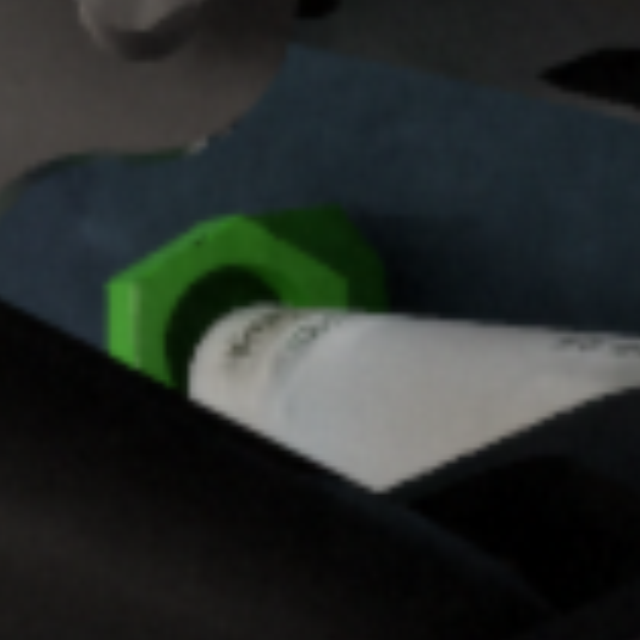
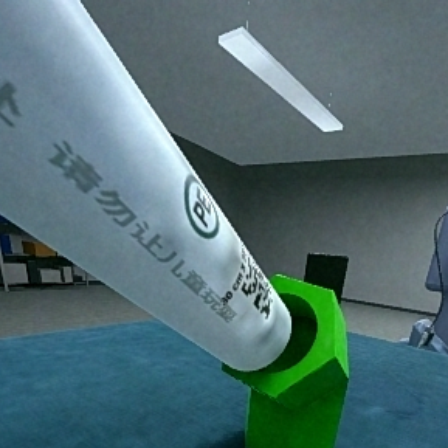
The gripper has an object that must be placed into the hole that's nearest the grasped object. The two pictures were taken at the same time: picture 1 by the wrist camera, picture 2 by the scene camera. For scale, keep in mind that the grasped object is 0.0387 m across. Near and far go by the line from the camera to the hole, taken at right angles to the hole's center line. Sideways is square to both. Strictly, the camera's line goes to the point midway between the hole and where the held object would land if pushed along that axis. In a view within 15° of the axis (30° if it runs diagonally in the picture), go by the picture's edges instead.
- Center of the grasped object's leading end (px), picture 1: [264, 384]
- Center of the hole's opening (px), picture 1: [244, 345]
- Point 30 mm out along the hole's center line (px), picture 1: [281, 350]
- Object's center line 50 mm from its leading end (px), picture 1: [329, 402]
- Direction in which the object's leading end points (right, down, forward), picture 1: [-0.28, -0.07, 0.96]
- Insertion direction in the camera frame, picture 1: [-0.30, -0.06, 0.95]
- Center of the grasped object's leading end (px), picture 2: [253, 333]
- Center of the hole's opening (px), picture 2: [274, 331]
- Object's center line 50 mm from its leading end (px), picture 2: [189, 269]
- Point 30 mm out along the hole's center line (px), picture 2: [246, 299]
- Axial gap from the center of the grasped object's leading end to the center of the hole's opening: 0.0007 m
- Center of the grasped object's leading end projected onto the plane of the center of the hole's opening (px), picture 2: [254, 333]
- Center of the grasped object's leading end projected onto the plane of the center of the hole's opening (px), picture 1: [263, 384]
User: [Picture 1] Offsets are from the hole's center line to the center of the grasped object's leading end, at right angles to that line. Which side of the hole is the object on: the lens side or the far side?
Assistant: the far side
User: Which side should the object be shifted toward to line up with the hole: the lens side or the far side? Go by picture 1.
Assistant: the lens side
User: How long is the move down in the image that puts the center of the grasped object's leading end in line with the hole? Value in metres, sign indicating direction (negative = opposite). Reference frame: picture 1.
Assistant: -0.0084
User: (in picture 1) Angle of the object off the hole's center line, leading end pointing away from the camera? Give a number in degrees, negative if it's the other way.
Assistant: 0.7
